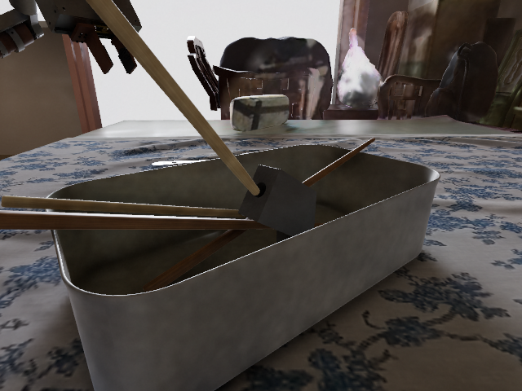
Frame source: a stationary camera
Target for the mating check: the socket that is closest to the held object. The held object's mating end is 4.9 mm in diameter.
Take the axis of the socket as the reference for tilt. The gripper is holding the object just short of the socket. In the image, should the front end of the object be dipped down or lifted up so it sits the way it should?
up
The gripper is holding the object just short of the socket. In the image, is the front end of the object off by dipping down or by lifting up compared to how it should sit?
down
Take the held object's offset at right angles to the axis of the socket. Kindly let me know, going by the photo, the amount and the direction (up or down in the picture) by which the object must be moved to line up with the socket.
Up, 2 mm
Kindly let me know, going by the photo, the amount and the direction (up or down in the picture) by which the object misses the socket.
Down, 2 mm
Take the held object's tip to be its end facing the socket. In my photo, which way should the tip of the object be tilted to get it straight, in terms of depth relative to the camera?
Toward the camera
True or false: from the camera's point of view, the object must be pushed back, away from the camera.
True
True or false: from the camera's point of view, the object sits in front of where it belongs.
True
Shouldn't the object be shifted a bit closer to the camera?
No
